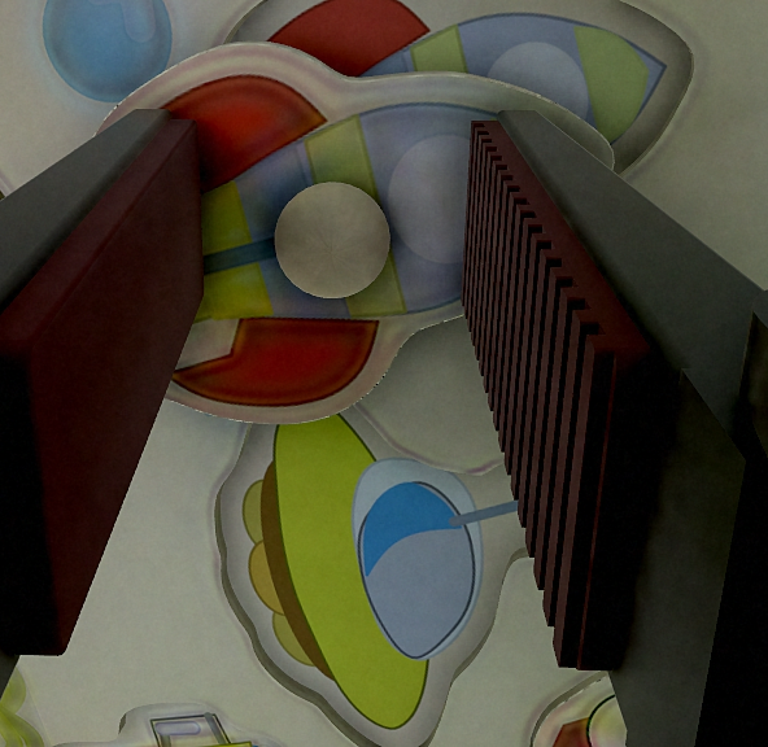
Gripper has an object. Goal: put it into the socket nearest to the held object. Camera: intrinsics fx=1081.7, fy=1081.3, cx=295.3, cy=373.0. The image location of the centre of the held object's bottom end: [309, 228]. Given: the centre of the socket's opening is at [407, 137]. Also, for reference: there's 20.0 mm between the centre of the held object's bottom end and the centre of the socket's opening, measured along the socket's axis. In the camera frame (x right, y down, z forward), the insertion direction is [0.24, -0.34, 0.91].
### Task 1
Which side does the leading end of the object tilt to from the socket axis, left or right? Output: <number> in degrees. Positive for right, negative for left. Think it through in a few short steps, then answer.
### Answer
Leading end at [309, 228]
10 mm back along its center line: [306, 248]
If it were straight, that would be at [289, 247]
The difference has a component of 16.1 px right
At about 8.5 px/mm, that's 16.1 / 8.5 = 1.9 mm
Its tail end leans asin(1.9 / 10) = 11° that way, so its leading end points left
Final answer: -11

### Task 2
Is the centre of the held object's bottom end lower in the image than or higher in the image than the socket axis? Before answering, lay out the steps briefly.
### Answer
Leading end at [309, 228], socket at [407, 137]
Gap along the axis ≈ 20.0 mm
Pushed straight in, it lands at [341, 197]
Its miss has a component of 63.3 px down in the image
Scale that way ≈ 7.29 px/mm
Offset = 63.3 / 7.29 = 8.7 mm
Final answer: Lower
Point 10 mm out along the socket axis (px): [396, 148]
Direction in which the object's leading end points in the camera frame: [0.05, -0.35, 0.94]
